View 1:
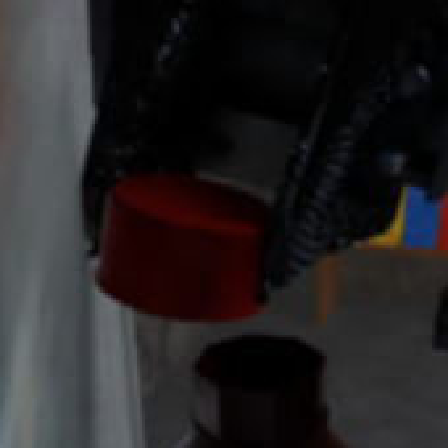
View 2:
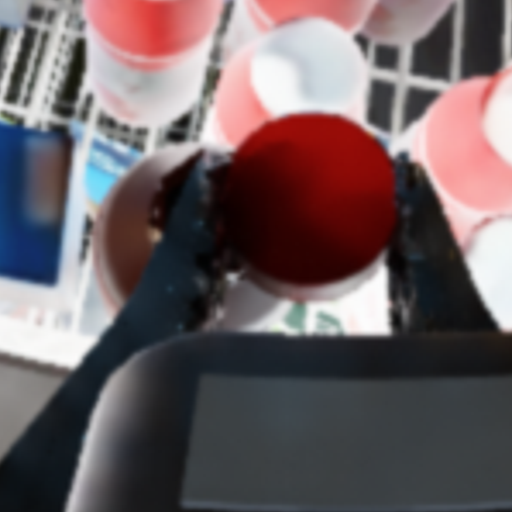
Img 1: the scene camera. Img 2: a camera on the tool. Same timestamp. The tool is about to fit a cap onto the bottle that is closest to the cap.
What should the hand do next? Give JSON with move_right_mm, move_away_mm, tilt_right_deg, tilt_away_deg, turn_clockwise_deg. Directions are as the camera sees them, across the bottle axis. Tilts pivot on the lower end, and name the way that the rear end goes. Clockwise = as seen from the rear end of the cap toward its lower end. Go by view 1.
{"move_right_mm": 13.5, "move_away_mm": -6.1, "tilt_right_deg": -10, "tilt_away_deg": 2, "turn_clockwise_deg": 0}
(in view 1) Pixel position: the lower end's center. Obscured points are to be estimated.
[183, 283]
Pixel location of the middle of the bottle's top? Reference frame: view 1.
[260, 362]
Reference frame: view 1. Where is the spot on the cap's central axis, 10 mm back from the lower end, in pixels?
[191, 231]
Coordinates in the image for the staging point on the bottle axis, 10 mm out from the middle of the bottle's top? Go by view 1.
[260, 312]
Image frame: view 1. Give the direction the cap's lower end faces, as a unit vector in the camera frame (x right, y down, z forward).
[-0.24, 0.88, 0.41]
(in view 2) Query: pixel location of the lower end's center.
[309, 215]
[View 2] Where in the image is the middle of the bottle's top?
[219, 209]
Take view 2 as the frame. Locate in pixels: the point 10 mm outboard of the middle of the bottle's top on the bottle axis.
[225, 197]
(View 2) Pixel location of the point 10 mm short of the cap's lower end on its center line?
[310, 203]
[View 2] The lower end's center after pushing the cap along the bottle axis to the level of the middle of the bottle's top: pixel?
[295, 229]
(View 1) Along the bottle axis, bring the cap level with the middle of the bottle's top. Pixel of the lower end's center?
[187, 350]
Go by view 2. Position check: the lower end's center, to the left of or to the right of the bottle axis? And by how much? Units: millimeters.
14 mm right
